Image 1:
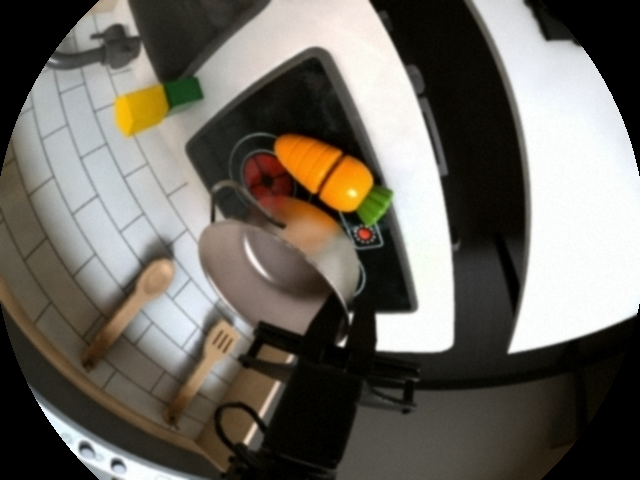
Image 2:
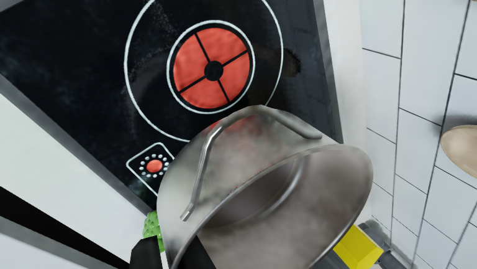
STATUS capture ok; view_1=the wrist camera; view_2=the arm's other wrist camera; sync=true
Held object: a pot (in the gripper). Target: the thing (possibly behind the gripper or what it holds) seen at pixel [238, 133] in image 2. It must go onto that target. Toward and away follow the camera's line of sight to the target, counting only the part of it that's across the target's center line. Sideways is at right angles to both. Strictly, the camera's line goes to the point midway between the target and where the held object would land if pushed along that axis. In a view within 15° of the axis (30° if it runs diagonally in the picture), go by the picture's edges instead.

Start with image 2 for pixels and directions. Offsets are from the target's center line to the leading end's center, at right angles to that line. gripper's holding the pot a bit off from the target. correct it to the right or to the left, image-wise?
to the right
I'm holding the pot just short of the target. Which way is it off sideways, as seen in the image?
Left.
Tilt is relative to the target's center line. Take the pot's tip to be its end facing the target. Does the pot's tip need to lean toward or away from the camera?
It needs to lean away from the camera.
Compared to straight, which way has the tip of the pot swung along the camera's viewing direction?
Toward the camera
